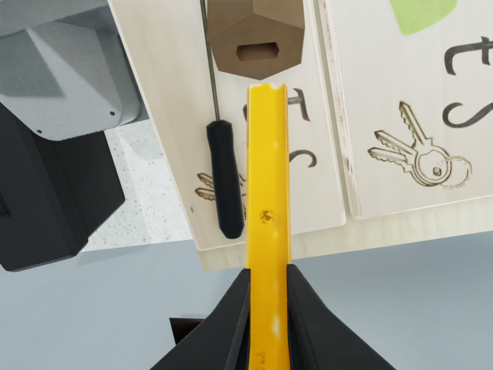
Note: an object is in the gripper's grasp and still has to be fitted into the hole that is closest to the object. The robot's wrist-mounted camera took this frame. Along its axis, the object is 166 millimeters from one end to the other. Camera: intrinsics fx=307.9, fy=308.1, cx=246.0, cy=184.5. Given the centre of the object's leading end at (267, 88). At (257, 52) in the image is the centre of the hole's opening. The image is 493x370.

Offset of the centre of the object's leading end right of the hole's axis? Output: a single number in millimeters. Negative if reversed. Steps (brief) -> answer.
Leading end at (267, 88), hole at (257, 52)
Gap along the axis ≈ 25.6 mm
Pushed straight in, it lands at (264, 36)
Its miss has a component of 7.7 px right
Scale that way ≈ 2.2 px/mm
Offset = 7.7 / 2.2 = 3.5 mm
Answer: 3.5
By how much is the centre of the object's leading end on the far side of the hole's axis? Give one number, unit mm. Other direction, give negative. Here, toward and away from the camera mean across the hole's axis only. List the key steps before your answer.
Leading end at (267, 88), hole at (257, 52)
Gap along the axis ≈ 25.6 mm
Pushed straight in, it lands at (264, 36)
Its miss has a component of 15.5 px towards the camera
Scale that way ≈ 1.47 px/mm
Offset = 15.5 / 1.47 = 10.5 mm
Answer: -10.5
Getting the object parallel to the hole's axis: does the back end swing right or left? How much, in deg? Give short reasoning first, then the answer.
Leading end at (267, 88)
50 mm back along its center line: (268, 206)
If it were straight, that would be at (272, 206)
The difference has a component of 4.8 px left
At about 2.61 px/mm, that's 4.8 / 2.61 = 1.8 mm
Its back end leans asin(1.8 / 50) = 2° that way, so its leading end points right
Answer: Right, 2°
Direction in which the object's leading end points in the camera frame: [0.01, -0.98, 0.21]
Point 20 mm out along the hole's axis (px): (259, 90)
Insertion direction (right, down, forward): [-0.03, -0.97, 0.23]
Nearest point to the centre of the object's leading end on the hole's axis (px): (259, 101)
